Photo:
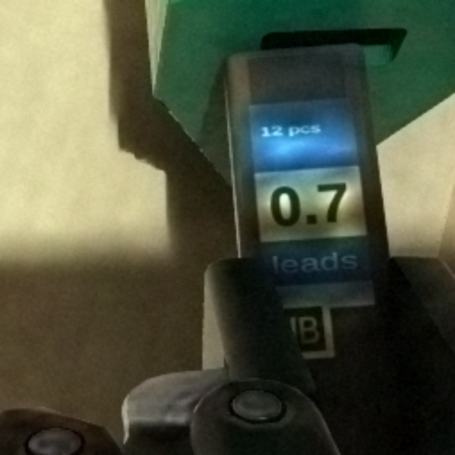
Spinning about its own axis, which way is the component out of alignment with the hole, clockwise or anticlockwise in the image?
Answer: It's out anticlockwise.
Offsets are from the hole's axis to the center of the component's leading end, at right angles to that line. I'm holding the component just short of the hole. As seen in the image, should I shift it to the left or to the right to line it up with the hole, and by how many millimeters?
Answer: To the right, 5.2 mm
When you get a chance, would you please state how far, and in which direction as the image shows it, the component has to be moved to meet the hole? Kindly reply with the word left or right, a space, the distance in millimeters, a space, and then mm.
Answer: right 5.2 mm
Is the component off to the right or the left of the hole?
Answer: It's off to the left.
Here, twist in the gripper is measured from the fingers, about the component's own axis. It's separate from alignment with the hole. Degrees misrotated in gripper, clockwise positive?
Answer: -6°
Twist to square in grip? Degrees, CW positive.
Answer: +6°
